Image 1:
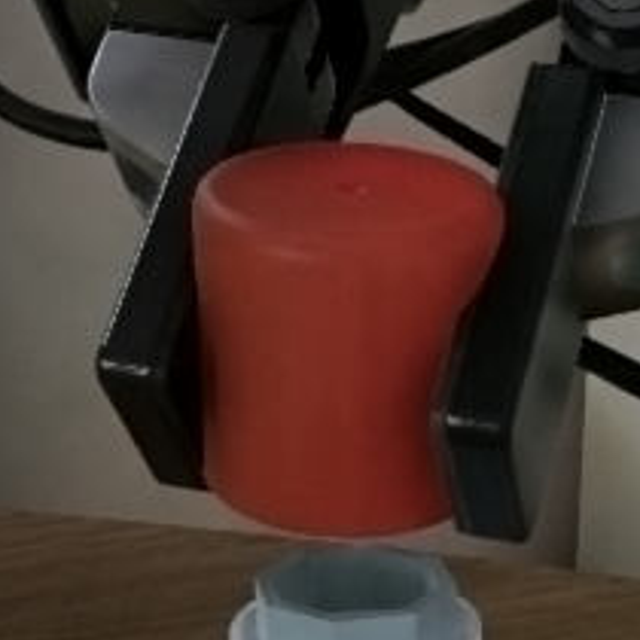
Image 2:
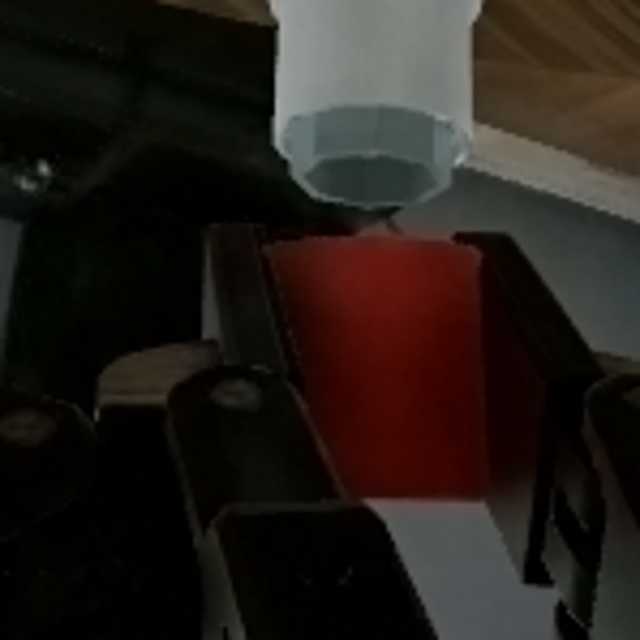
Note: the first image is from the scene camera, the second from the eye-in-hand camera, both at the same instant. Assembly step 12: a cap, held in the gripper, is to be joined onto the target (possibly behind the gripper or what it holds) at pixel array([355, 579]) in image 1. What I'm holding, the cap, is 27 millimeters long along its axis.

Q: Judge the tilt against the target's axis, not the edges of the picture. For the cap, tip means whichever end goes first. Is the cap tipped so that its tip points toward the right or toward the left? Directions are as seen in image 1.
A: Its tip points toward the left.

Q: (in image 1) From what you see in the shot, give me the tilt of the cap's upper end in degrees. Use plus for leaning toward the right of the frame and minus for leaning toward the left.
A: 2°

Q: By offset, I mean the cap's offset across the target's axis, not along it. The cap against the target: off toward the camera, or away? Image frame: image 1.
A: away

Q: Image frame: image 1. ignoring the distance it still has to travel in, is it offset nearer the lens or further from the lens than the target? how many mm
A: further from the lens, 2 mm

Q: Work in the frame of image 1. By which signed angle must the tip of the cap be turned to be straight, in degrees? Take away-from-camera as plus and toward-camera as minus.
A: -10°

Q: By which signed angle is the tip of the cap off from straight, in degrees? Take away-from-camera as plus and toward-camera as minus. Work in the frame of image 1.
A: +10°
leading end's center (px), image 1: (349, 465)
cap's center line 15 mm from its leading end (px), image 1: (350, 314)
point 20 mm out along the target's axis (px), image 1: (348, 371)
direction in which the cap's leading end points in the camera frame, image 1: [-0.07, 0.85, 0.52]
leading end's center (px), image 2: (362, 256)
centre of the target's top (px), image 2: (369, 180)
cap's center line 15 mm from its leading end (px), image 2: (367, 391)
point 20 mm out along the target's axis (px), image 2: (366, 345)
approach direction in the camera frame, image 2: [0.11, -0.89, 0.45]
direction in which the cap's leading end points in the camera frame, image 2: [0.02, -0.95, 0.31]
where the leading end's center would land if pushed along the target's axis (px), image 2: (364, 172)
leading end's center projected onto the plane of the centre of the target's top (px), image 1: (352, 569)

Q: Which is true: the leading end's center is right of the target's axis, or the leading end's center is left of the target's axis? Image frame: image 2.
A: left

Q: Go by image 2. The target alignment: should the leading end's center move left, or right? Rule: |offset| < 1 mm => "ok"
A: ok

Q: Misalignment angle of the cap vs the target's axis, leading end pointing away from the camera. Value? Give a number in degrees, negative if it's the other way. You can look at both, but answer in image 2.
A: -10

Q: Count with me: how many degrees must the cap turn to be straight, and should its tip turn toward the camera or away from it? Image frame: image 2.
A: 10 degrees, away from the camera.

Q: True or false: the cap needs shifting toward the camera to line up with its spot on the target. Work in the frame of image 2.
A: False

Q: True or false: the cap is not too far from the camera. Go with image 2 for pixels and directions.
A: True
